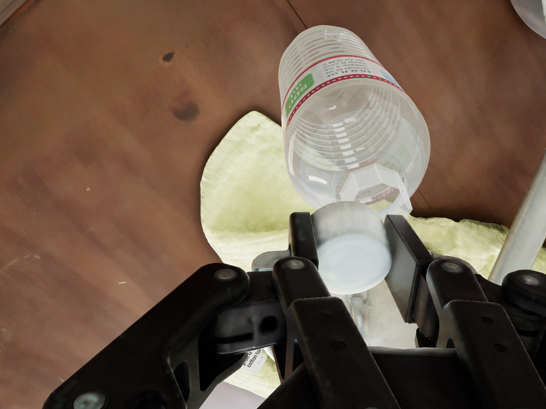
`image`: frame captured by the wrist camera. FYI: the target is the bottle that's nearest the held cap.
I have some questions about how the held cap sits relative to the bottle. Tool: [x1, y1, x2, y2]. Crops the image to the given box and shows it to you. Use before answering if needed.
[230, 110, 450, 330]
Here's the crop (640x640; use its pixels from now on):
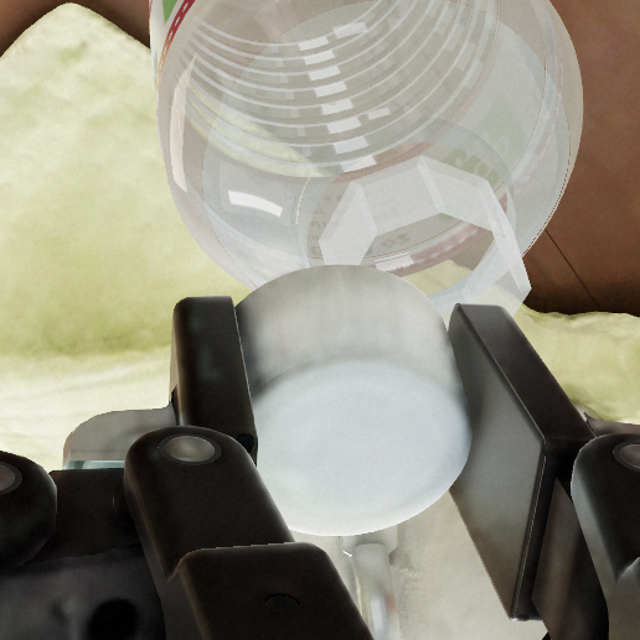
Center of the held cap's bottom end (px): (328, 360)
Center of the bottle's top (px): (432, 289)
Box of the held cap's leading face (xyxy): [208, 262, 448, 449]
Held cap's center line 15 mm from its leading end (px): (345, 442)
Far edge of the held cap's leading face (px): (357, 444)
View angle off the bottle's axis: 34°
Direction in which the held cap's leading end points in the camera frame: [-0.01, -0.58, 0.81]
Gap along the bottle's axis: 3.9 mm
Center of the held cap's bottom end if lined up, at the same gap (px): (439, 305)
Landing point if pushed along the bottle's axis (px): (323, 343)
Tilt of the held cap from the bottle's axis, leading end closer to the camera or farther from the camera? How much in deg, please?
Closer, 4°
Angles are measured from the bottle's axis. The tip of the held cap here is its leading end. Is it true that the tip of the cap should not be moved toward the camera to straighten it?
Yes
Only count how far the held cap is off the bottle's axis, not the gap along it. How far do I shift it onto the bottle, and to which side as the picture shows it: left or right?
14.9 mm to the right
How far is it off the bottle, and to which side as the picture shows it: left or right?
14.9 mm to the left
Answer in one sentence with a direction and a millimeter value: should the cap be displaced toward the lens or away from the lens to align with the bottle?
It should be displaced 3.1 mm toward the lens.
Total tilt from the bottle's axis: 5°
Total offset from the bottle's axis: 15.3 mm
